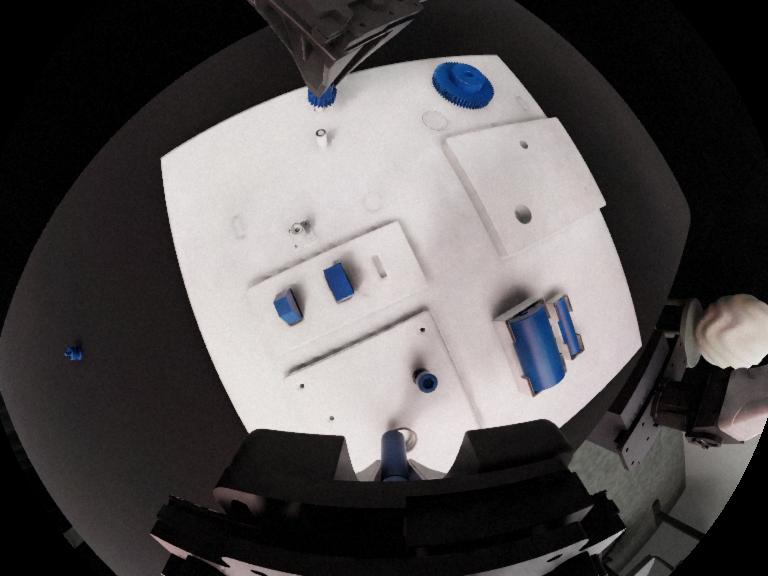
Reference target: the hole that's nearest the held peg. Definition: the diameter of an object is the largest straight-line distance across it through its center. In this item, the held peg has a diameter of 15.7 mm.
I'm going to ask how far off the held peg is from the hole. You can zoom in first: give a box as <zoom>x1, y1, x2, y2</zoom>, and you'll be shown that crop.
<zoom>330, 400, 430, 500</zoom>
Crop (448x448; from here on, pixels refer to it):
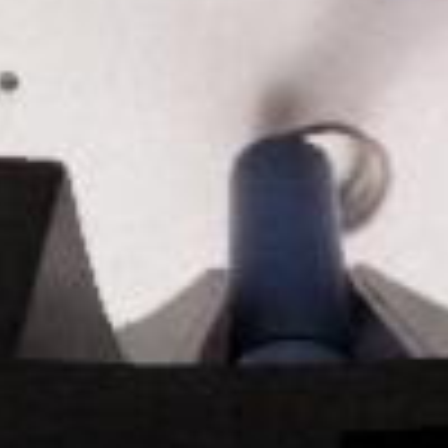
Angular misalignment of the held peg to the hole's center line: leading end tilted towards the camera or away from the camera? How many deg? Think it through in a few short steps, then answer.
Leading end at (282, 177)
30 mm back along its center line: (287, 293)
If it were straight, that would be at (316, 272)
The difference has a component of 11.3 px away from the camera
At about 6.35 px/mm, that's 11.3 / 6.35 = 1.8 mm
Its tail end leans asin(1.8 / 30) = 3° that way, so its leading end points towards the camera
=> 3° towards
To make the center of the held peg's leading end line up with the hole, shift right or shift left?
right
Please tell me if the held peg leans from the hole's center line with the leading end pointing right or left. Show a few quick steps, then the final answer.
Leading end at (282, 177)
30 mm back along its center line: (287, 293)
If it were straight, that would be at (316, 272)
The difference has a component of 34.7 px left
At about 7.88 px/mm, that's 34.7 / 7.88 = 4.4 mm
Its tail end leans asin(4.4 / 30) = 8° that way, so its leading end points right
=> right
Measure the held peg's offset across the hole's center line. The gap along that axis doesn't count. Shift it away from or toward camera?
Away
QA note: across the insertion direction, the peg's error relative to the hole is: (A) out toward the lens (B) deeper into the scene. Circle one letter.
A
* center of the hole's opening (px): (325, 184)
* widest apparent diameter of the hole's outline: 117 px
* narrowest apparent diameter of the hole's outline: 98 px
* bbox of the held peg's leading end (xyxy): [229, 133, 334, 219]
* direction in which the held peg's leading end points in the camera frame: [0.01, -0.01, 1.00]
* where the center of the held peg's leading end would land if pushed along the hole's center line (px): (273, 151)
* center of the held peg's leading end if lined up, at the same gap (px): (336, 211)
